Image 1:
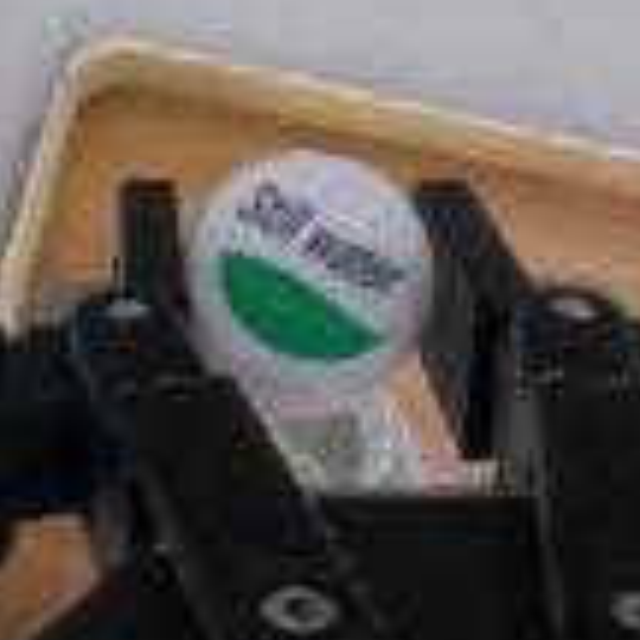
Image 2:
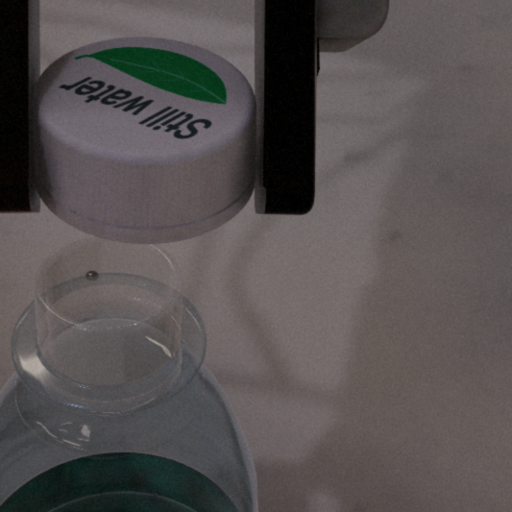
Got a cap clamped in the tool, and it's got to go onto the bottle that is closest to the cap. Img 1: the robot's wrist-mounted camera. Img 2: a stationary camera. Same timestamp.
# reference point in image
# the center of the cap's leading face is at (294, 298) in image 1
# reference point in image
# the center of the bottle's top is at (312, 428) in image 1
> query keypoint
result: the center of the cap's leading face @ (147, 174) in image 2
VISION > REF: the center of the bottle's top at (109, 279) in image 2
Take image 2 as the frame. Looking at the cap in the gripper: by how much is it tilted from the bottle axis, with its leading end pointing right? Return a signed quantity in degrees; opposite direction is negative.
1
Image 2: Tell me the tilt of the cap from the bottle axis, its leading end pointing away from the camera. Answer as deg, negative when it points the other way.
-2
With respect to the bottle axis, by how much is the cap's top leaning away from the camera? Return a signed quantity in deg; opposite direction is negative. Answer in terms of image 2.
2
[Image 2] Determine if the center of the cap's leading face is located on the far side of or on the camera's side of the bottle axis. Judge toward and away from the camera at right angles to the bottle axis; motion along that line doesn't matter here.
Camera's side
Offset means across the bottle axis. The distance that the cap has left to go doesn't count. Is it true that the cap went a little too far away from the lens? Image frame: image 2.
No
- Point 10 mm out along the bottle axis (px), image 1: (320, 414)
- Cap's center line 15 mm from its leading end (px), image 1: (310, 269)
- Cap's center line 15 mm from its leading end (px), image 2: (146, 94)
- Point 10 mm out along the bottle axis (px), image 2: (108, 238)
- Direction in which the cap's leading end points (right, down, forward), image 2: [-0.17, 0.74, 0.65]
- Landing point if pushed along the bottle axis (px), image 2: (145, 325)
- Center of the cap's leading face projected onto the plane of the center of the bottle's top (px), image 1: (268, 358)
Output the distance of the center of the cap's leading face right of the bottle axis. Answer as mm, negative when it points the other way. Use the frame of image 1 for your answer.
-6
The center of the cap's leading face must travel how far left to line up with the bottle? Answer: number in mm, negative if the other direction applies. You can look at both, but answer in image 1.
-6
